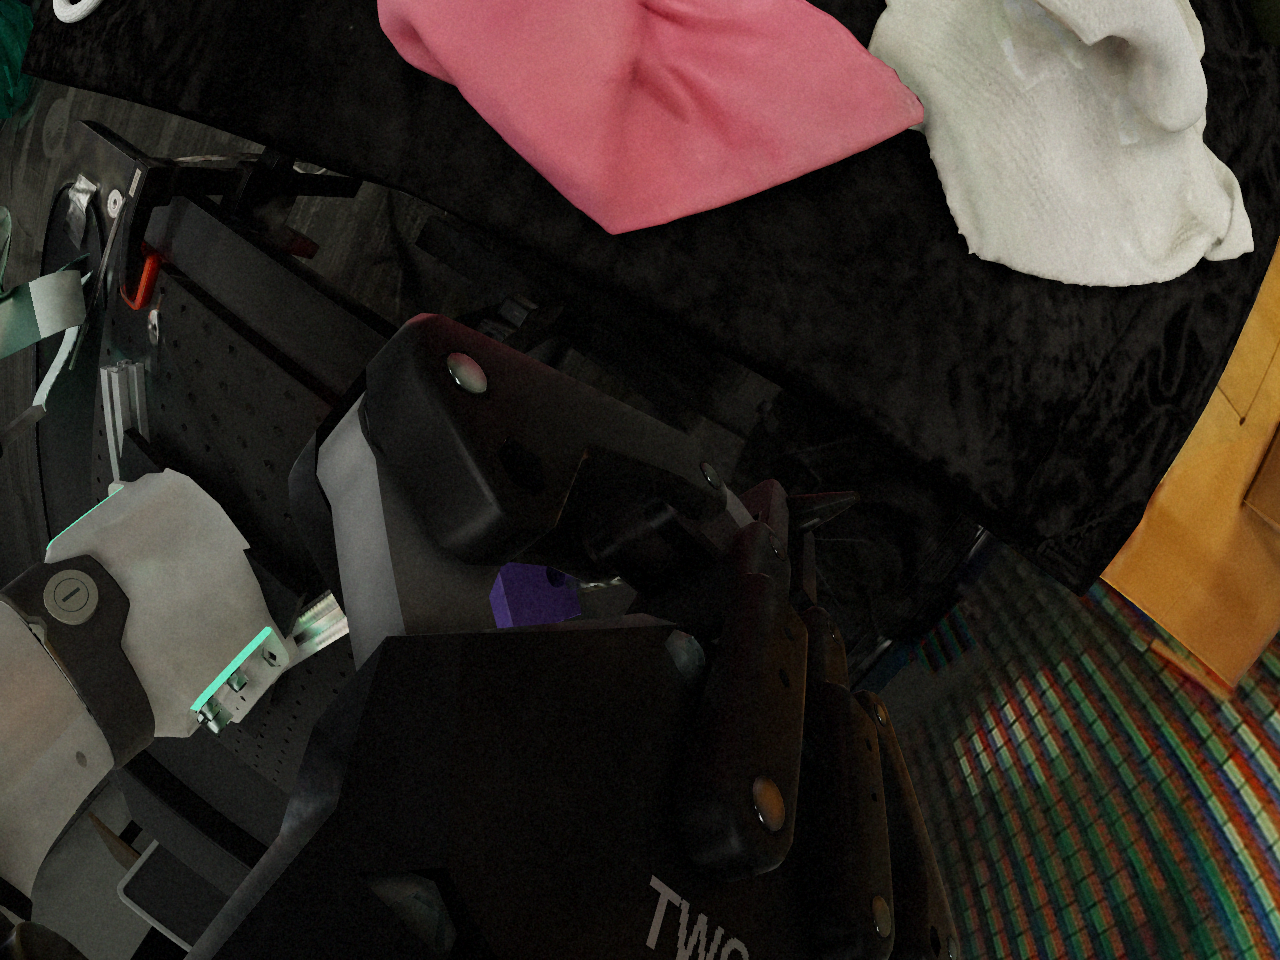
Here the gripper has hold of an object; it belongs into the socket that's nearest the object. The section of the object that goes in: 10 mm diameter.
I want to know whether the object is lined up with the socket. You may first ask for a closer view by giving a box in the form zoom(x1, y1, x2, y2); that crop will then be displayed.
zoom(500, 540, 600, 640)
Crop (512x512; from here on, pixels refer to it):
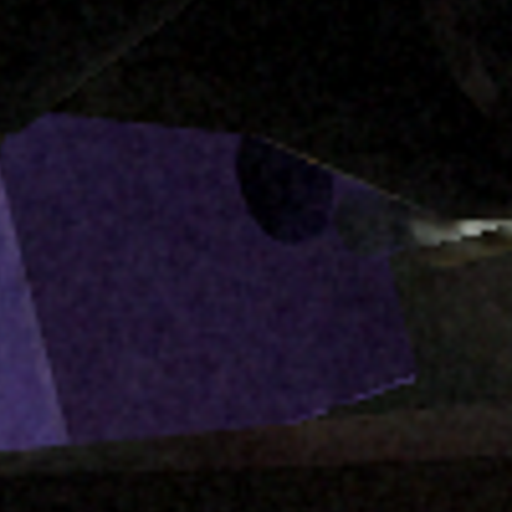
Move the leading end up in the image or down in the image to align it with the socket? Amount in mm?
Up, 5.1 mm
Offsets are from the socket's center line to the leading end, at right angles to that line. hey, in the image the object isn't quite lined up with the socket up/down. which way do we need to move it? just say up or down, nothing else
up
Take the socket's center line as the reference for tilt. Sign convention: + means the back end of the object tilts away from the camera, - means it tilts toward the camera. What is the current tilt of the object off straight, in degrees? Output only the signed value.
-24
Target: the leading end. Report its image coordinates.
[368, 221]
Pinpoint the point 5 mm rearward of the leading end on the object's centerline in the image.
[394, 213]
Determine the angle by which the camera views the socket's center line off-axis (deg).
48 degrees
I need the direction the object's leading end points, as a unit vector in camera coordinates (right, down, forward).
[-0.51, 0.27, 0.81]
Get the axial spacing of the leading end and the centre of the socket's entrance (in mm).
9.1 mm
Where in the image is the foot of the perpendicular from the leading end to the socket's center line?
[366, 156]
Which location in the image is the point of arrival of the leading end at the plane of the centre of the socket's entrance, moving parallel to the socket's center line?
[286, 239]
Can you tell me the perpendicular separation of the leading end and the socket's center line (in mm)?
5.3 mm
